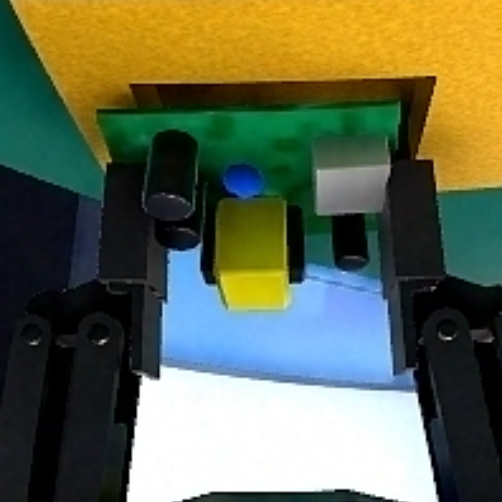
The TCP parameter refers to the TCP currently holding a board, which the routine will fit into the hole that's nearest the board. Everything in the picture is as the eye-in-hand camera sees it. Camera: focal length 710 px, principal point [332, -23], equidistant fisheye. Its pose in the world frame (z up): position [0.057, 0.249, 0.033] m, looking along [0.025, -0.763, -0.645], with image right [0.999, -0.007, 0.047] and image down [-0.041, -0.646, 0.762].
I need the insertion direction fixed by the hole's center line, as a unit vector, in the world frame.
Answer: [0.00, 0.00, -1.00]

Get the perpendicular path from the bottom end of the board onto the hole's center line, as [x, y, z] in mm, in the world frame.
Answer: [5.7, 1.0, 0.0]

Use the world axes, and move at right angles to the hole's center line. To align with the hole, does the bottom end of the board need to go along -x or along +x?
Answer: +x

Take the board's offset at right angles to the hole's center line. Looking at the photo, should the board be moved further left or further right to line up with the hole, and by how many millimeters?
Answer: Further right, 5.6 mm

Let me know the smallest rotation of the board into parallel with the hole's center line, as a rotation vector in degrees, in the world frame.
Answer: [13, -1, 0]

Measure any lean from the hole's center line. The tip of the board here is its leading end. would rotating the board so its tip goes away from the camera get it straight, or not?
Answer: no

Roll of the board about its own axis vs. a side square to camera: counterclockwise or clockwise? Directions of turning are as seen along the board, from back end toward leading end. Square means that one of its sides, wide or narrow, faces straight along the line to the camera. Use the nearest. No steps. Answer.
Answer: Counterclockwise
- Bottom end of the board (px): [254, 175]
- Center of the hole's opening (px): [286, 136]
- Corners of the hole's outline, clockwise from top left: [128, 83], [437, 75], [412, 173], [169, 179]
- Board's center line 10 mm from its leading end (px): [254, 223]
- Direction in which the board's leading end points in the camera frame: [-0.06, -0.60, 0.80]
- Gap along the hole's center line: 7.0 mm
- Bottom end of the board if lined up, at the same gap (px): [287, 171]
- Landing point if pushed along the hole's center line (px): [255, 139]
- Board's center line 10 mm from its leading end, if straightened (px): [254, 229]
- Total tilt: 12.7°
